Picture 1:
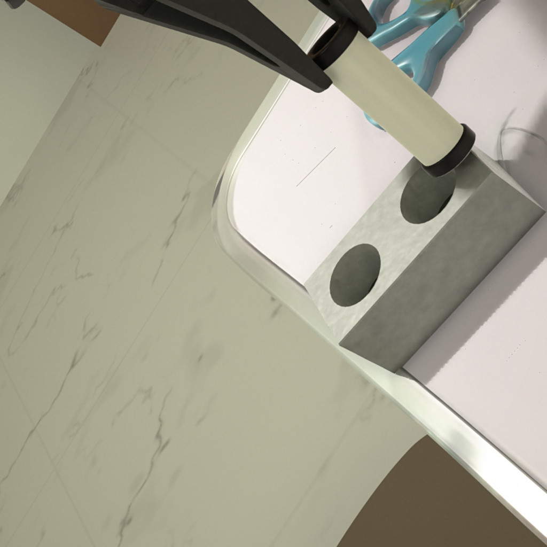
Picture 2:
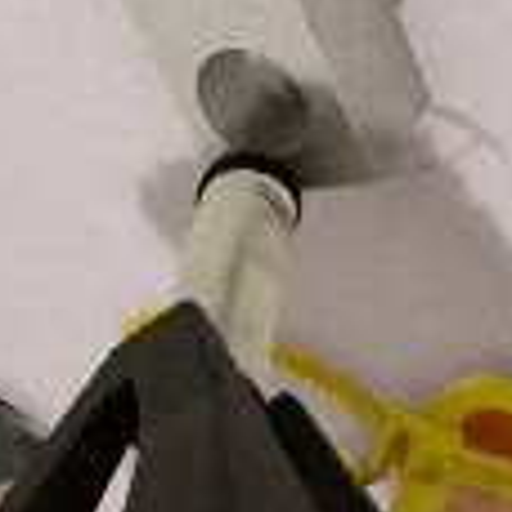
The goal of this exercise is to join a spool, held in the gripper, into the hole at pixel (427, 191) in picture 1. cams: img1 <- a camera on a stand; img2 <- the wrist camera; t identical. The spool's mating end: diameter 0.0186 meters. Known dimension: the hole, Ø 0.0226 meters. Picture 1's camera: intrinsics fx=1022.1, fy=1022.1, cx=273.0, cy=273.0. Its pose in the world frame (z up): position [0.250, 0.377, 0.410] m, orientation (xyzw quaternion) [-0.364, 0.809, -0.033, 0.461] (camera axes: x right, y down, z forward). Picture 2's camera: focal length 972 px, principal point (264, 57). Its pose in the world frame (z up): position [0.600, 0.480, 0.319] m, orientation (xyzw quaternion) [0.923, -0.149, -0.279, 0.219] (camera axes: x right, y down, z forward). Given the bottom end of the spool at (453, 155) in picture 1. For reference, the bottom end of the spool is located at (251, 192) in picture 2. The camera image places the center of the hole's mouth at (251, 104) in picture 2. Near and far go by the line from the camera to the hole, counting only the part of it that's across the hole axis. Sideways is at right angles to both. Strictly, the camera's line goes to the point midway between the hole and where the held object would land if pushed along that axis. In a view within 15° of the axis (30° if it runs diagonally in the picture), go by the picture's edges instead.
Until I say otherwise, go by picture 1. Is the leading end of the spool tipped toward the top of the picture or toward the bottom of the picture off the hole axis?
down
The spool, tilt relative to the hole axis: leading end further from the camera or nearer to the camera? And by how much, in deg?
19° nearer
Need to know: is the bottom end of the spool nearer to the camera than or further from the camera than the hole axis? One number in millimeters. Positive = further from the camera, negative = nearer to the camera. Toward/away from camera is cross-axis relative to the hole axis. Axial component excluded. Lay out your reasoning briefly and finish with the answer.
Picture 1: leading end at (453, 155), hole at (427, 191)
Picture 2: leading end at (251, 192), hole at (251, 104)
Let g be the gap along the axis, d the offset away from picture 1's camera, and s the offset downward in picture 1
s ≈ -13.8 mm
In picture 1 it looks -0.1 mm out along the axis: 0.77 g + 0.64 d + 0.02 s = -0.1
In picture 2 it looks 11.8 mm out along the axis: 0.7 g - 0.66 d - 0.28 s = 11.8
Solving: g = 5.4 mm, d = -6.3 mm
So: -6.3
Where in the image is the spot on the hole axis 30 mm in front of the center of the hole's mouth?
(364, 148)
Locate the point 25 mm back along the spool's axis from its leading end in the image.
(397, 101)
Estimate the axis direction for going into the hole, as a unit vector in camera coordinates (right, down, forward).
[0.72, 0.39, 0.57]
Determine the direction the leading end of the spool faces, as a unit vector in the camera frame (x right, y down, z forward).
[0.73, 0.62, 0.30]
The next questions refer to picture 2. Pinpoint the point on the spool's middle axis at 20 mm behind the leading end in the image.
(235, 267)
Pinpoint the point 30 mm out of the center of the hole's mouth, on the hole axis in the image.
(159, 208)
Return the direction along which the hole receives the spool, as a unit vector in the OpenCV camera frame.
[0.45, -0.49, 0.75]
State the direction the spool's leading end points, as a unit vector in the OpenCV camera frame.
[0.12, -0.48, 0.87]
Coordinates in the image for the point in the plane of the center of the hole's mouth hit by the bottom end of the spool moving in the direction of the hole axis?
(265, 175)
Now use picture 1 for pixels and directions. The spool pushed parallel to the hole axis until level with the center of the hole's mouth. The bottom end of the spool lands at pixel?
(464, 163)
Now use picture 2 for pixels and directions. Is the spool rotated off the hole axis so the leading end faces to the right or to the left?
left
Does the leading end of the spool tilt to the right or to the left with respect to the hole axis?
left
